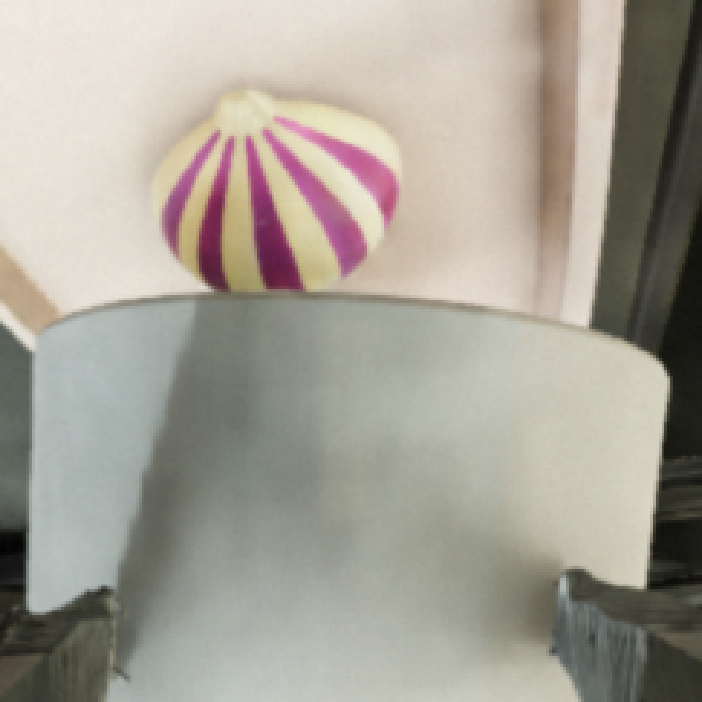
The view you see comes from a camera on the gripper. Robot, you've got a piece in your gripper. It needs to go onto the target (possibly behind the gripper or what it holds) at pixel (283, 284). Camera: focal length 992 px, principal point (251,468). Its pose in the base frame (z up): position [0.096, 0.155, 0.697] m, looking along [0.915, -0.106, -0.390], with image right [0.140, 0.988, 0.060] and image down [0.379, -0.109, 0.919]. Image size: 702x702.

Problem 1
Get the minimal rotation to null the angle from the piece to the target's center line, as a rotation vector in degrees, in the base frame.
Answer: [-10, -15, 0]

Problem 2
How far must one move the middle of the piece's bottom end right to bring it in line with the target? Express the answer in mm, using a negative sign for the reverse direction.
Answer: -10.5

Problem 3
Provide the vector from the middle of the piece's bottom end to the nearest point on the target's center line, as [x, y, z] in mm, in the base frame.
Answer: [-0.3, -10.5, 0.0]

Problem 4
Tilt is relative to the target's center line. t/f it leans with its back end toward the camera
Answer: false

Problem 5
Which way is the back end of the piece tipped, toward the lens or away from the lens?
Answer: Away from the lens

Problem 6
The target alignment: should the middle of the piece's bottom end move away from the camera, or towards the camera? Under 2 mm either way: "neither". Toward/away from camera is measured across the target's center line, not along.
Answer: neither

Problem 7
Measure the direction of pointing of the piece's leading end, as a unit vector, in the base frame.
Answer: [-0.26, 0.17, -0.95]
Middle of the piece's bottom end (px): (342,373)
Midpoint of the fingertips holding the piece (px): (334,605)
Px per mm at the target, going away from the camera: 2.6
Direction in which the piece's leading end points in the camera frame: [0.08, -0.99, 0.12]
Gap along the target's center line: 23.1 mm
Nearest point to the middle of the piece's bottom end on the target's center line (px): (291,379)
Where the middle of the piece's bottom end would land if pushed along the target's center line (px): (332,279)
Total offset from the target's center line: 10.5 mm
